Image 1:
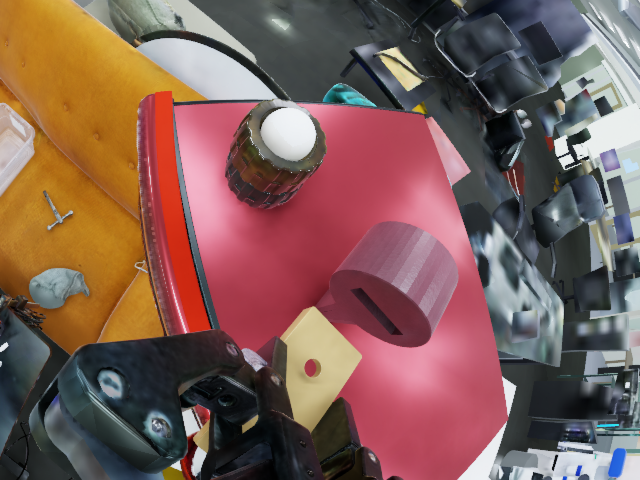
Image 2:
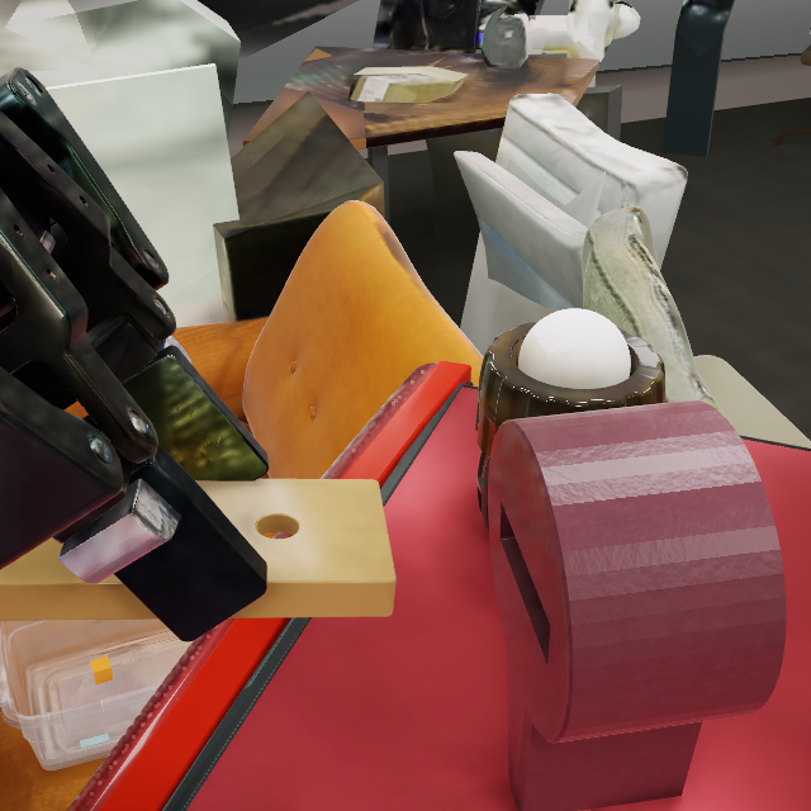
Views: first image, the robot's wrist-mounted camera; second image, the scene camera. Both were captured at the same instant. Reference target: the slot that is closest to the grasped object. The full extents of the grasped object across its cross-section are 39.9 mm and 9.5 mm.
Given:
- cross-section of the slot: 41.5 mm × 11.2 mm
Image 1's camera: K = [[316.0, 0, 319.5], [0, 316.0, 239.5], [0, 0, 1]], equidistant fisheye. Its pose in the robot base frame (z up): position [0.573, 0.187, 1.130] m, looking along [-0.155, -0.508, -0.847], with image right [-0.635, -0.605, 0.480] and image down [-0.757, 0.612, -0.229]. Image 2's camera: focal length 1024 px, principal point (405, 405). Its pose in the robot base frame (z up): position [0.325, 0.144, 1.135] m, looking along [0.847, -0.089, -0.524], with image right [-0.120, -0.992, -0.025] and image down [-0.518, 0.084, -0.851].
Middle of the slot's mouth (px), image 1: (377, 312)
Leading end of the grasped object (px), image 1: (334, 332)
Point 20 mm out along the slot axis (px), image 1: (359, 339)
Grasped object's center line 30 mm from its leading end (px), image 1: (301, 376)
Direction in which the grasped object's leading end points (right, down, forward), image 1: [0.55, -0.58, 0.61]
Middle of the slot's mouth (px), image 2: (522, 578)
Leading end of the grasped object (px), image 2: (385, 543)
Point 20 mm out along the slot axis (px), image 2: (432, 589)
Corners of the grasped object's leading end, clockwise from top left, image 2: (378, 478), (397, 581), (393, 617), (375, 511)
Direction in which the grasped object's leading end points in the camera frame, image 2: [0.99, 0.02, 0.15]
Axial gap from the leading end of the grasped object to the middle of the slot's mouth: 28.0 mm
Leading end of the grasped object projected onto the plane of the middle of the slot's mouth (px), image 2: (505, 529)
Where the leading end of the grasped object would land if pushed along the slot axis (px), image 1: (362, 294)
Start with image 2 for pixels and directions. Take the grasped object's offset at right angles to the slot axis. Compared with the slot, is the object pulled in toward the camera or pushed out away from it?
Pushed out
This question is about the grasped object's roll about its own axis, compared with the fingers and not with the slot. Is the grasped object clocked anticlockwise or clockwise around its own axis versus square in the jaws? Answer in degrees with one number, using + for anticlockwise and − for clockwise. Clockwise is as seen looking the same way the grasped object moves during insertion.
-0.6
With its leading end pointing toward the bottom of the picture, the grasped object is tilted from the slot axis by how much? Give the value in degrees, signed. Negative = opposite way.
6.7
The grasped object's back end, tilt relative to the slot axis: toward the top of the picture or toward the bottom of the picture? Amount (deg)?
Up, 6.7°
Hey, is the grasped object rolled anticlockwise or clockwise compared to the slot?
Anticlockwise
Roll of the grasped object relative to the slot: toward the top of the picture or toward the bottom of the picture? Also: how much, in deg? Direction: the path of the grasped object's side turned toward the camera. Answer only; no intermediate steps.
Up, 2.9°
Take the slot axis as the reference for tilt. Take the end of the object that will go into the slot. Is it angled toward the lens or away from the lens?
Away from the lens
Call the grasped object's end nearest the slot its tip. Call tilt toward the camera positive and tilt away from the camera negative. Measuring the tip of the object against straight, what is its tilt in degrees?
-2.8°
